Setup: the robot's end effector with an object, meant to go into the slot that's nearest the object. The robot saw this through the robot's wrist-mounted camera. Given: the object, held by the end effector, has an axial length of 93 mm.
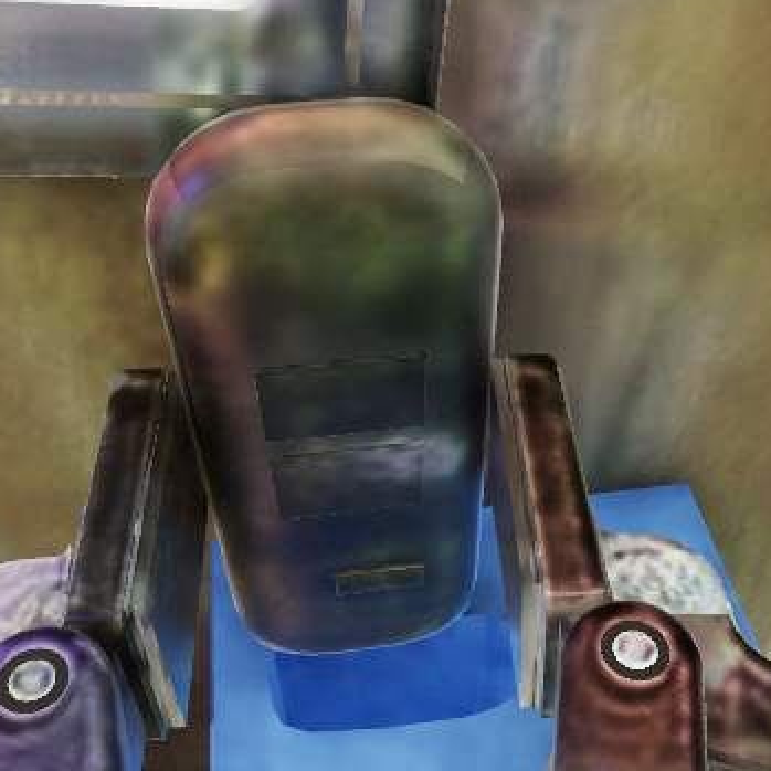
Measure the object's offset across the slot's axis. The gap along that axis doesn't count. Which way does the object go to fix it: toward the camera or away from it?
Toward the camera, 7.1 mm.
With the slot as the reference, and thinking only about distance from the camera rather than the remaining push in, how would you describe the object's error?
Further from the camera than the target
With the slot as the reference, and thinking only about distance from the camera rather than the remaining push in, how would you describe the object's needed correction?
Closer to the camera
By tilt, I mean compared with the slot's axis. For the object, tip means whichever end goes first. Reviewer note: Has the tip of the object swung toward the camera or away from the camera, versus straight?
The tip has swung 6.1° away from the camera.
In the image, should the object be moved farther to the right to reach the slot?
Yes
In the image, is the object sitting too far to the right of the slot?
No
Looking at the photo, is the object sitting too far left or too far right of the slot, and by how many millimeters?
Too far left, 5.4 mm
